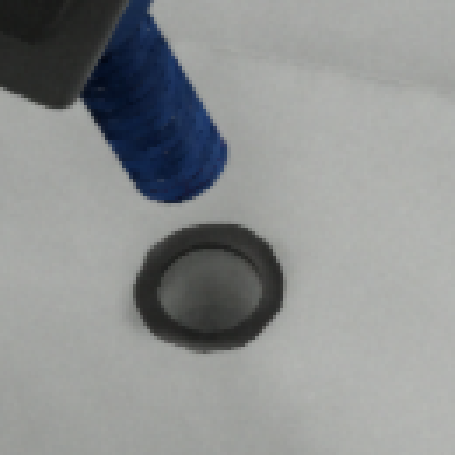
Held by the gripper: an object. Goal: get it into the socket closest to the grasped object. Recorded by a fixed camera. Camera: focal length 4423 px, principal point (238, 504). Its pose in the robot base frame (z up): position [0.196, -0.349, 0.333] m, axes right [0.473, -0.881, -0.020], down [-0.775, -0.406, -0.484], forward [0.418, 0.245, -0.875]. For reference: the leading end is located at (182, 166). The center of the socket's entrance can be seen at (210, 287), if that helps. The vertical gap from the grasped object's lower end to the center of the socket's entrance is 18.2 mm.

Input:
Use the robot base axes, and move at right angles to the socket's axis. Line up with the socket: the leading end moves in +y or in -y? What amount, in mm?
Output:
-y, 1.7 mm
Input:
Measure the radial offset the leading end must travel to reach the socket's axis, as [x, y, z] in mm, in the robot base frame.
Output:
[0.7, -1.7, 0.0]
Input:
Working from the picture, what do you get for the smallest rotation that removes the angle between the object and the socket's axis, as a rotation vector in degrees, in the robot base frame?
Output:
[22, 5, 0]
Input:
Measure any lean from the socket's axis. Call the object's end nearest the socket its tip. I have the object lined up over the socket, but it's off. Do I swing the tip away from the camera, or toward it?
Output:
Away from the camera.
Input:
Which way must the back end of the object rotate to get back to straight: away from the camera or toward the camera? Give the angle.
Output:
Toward the camera, 8°
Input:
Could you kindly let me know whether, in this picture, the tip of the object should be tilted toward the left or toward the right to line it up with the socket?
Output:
The tip should be tilted toward the left.
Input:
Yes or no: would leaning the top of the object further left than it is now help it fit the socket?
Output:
no
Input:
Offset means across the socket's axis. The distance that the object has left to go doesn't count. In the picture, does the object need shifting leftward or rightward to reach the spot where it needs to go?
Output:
It needs shifting rightward.
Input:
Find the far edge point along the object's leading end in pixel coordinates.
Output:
(182, 127)
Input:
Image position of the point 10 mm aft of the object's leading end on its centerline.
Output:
(131, 91)
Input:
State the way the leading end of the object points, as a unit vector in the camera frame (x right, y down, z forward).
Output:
[0.39, 0.54, 0.75]
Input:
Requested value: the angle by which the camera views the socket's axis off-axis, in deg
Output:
32°
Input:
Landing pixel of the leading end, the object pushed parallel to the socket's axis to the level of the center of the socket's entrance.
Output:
(189, 285)
